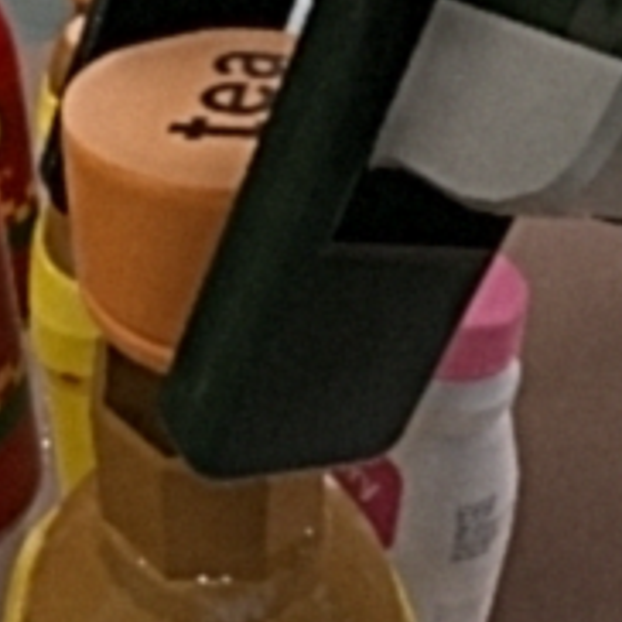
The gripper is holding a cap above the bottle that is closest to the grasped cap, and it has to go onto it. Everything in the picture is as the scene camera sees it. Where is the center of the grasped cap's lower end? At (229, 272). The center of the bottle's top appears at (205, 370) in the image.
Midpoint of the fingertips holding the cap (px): (189, 294)
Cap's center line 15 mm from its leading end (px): (228, 146)
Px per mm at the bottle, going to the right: 9.6
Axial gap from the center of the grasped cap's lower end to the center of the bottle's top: 10.3 mm
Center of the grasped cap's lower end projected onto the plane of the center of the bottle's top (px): (229, 347)
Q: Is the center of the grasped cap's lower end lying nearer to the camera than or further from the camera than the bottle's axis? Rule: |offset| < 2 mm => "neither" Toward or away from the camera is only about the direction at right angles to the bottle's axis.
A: Further
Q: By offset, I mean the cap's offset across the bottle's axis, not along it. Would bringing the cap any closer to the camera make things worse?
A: No
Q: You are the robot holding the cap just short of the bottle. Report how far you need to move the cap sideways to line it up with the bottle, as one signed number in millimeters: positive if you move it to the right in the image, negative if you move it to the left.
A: -2.7 mm
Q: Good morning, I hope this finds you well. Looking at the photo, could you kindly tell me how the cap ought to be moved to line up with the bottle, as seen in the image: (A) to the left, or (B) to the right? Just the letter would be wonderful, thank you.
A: A
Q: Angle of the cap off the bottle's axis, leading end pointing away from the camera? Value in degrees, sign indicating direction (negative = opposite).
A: 1
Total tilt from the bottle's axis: 1°
